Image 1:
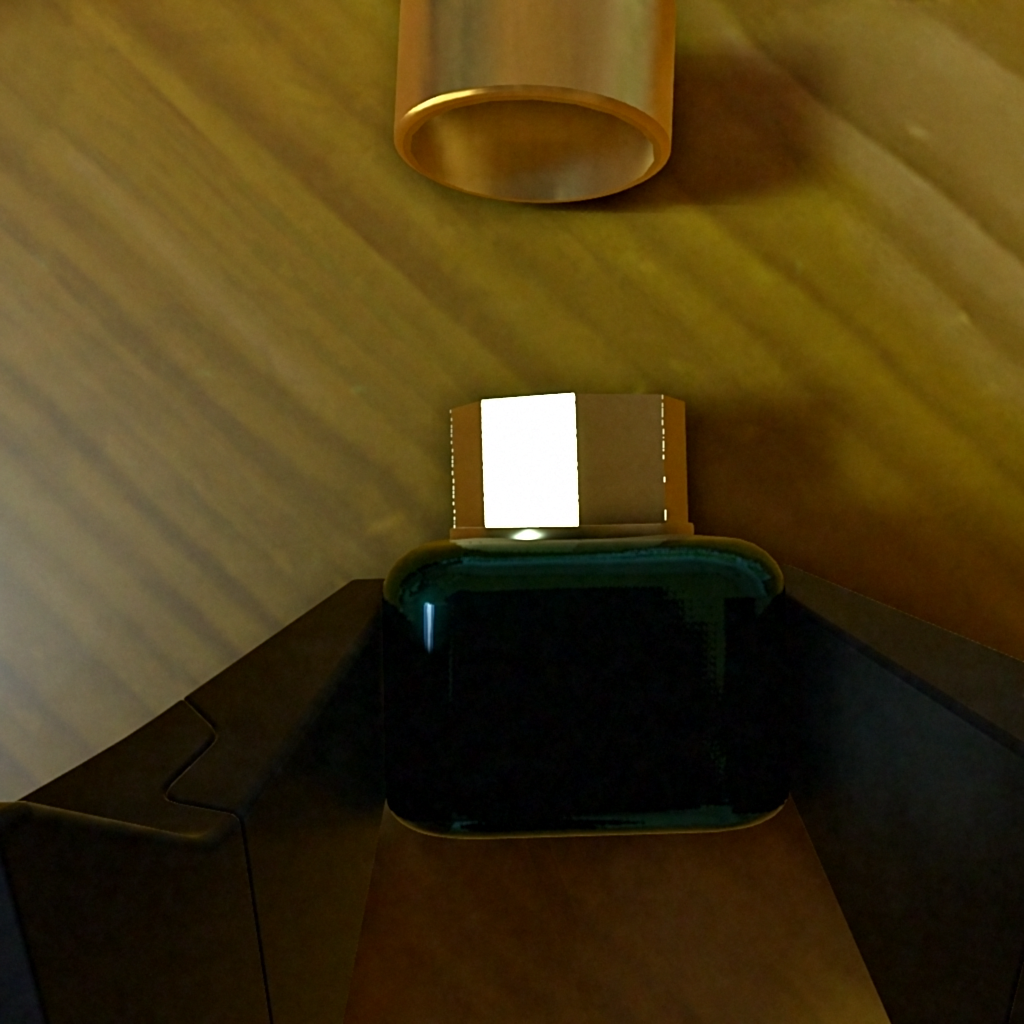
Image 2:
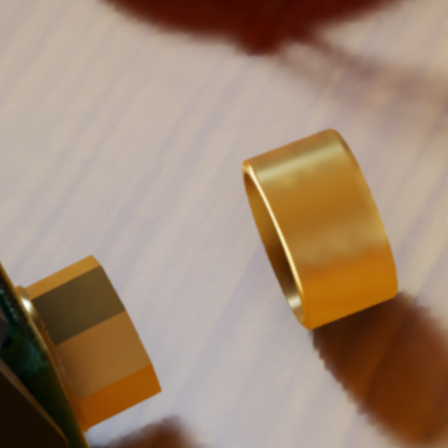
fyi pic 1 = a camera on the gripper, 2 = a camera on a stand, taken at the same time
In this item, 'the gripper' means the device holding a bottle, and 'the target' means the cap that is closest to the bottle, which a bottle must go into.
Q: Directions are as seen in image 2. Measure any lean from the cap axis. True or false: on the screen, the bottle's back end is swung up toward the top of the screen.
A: False
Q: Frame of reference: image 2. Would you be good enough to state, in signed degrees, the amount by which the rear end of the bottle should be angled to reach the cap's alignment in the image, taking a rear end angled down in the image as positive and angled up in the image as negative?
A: -4°
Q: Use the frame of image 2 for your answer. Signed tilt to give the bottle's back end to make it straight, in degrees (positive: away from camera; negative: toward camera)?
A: +2°
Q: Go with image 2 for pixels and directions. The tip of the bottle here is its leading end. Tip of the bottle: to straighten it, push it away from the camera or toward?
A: Toward
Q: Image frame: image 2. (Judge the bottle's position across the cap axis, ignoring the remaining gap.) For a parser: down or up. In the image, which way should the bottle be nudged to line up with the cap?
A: up
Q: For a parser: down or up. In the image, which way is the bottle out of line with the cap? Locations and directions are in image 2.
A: down
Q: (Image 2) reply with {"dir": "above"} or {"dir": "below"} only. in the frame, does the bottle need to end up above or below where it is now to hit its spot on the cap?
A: {"dir": "above"}
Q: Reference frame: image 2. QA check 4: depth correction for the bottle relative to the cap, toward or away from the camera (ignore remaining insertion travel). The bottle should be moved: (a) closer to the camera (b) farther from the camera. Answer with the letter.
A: b
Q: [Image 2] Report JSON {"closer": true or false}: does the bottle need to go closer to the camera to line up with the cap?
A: {"closer": false}
